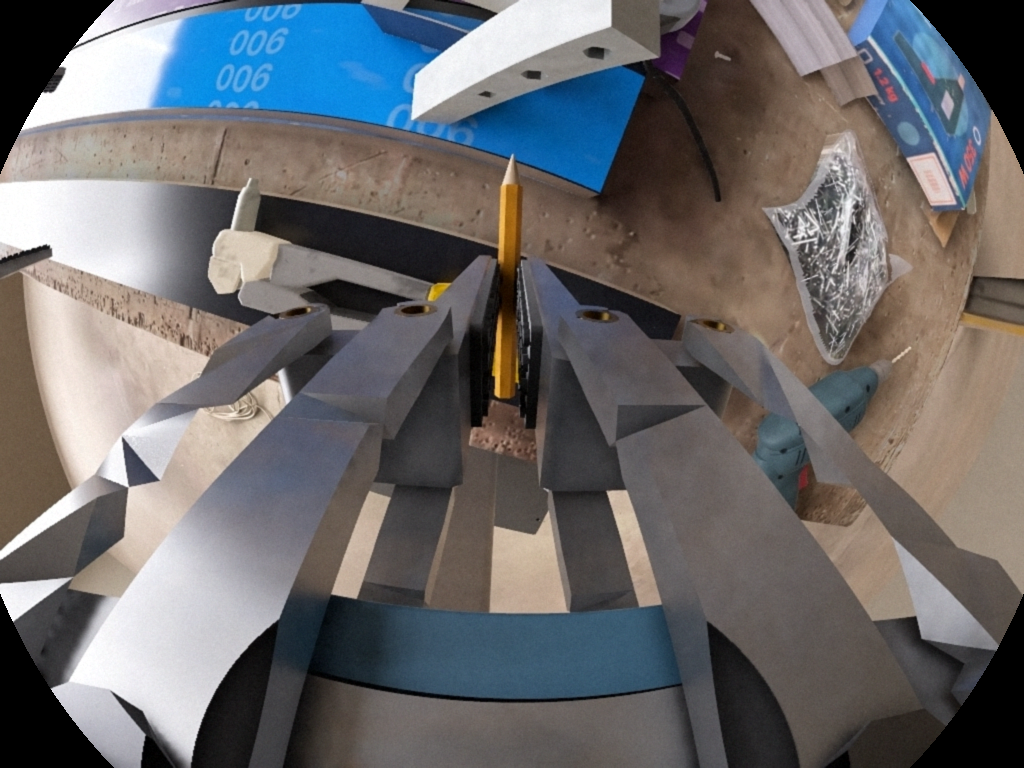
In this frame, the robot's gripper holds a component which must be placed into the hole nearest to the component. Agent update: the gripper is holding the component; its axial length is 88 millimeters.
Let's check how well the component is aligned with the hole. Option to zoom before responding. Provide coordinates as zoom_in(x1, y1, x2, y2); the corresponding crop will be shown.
zoom_in(370, 50, 600, 280)
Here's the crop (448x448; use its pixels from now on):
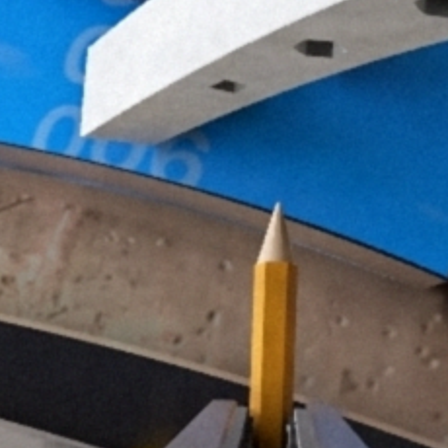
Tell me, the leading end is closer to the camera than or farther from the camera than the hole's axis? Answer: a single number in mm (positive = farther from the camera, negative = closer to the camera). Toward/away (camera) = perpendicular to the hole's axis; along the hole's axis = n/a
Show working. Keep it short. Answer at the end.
Leading end at (278, 202), hole at (320, 48)
Gap along the axis ≈ 35.7 mm
Pushed straight in, it lands at (289, 28)
Its miss has a component of 18.6 px closer to the camera
Scale that way ≈ 1.93 px/mm
Offset = 18.6 / 1.93 = 9.6 mm
Answer: -9.6
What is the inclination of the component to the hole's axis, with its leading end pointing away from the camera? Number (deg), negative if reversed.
5
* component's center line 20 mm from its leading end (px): (274, 308)
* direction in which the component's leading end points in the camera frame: [0.03, -0.95, -0.32]
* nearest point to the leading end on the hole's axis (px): (310, 213)
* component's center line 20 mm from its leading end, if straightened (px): (272, 309)
